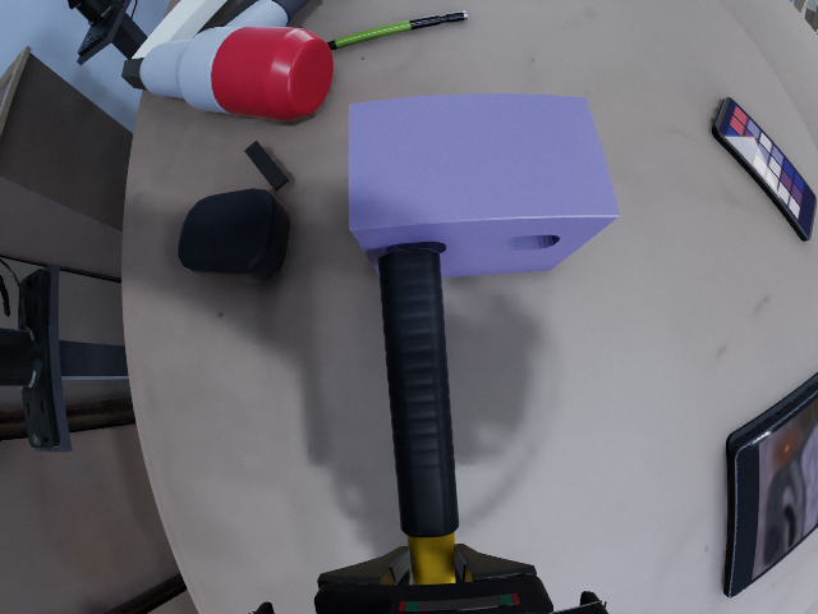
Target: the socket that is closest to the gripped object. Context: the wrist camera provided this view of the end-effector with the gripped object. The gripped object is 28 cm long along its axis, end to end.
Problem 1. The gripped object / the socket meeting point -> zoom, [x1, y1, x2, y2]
[280, 120, 560, 400]
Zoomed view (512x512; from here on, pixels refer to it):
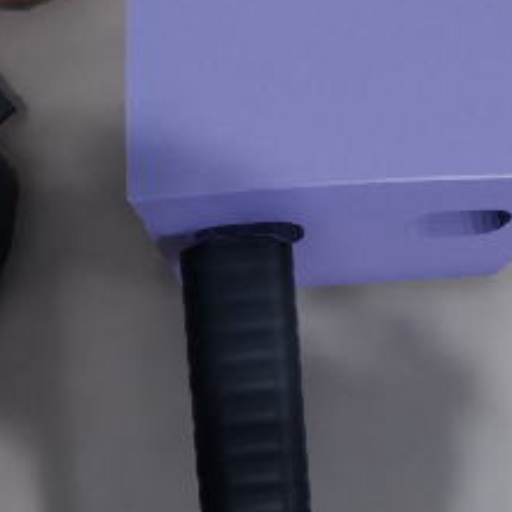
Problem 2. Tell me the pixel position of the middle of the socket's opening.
(247, 237)
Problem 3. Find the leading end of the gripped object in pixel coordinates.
(235, 245)
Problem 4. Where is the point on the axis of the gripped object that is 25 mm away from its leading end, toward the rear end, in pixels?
(243, 341)
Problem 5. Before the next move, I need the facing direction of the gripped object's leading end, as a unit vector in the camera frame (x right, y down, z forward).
[-0.08, -0.99, 0.11]
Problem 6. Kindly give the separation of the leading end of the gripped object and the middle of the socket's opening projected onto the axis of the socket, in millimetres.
3
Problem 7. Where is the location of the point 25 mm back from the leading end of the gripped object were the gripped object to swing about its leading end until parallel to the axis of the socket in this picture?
(241, 341)
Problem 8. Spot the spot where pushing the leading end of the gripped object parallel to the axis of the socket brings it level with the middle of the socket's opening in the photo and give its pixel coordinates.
(234, 234)
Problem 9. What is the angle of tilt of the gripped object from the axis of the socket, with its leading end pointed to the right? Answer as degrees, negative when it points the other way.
-1
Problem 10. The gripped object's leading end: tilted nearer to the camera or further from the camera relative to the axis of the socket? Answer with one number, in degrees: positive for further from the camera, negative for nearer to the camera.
-2
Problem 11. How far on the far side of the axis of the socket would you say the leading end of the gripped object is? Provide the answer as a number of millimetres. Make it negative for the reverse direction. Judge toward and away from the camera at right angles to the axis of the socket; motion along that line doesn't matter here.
-3
